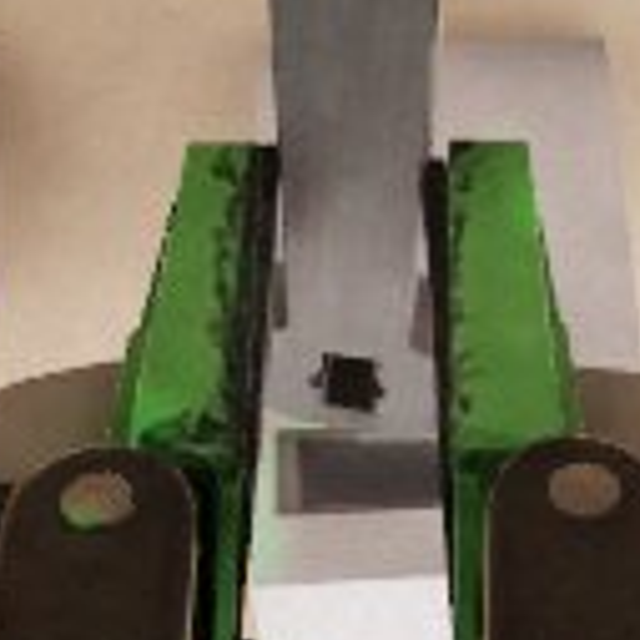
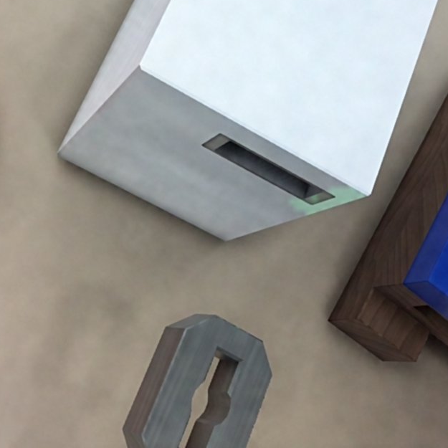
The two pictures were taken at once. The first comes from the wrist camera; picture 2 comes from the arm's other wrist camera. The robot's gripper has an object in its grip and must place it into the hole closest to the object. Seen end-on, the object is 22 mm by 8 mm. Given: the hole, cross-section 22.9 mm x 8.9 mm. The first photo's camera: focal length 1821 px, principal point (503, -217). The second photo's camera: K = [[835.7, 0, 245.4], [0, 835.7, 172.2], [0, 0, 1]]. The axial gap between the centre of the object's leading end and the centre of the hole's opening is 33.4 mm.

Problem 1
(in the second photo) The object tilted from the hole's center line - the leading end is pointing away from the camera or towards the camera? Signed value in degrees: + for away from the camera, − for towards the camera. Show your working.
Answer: If it were straight, the object would be seen about 80° from end-on
It's seen about 79° from end-on
Its rear end leans 80 - 79 = 1° towards the camera, so its leading end points away from the camera
Answer: 1
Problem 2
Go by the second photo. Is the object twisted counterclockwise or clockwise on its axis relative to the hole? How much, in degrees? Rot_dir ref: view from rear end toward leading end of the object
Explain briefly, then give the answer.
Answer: Across its leading end, its midline runs from (199, 310) to (257, 343)
Matched to the hole, that would run from (196, 311) to (261, 343)
So it's rolled about 12° clockwise
Answer: Clockwise, 12 degrees
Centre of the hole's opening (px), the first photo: (385, 466)
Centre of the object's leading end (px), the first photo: (353, 394)
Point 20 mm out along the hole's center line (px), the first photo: (386, 417)
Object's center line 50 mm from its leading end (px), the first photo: (356, 222)
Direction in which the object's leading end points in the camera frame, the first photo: [-0.07, 0.59, 0.81]
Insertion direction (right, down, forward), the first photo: [-0.06, 0.60, 0.80]
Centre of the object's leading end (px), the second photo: (229, 327)
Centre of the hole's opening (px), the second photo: (268, 170)
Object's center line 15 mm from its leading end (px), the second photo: (199, 401)
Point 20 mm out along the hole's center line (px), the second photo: (233, 257)
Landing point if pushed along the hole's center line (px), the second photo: (287, 178)
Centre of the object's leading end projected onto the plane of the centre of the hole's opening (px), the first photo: (355, 480)
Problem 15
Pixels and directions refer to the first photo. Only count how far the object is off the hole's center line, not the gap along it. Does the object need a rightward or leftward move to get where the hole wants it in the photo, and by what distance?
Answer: Rightward, 3.9 mm
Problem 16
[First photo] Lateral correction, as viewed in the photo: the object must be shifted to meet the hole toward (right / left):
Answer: Right
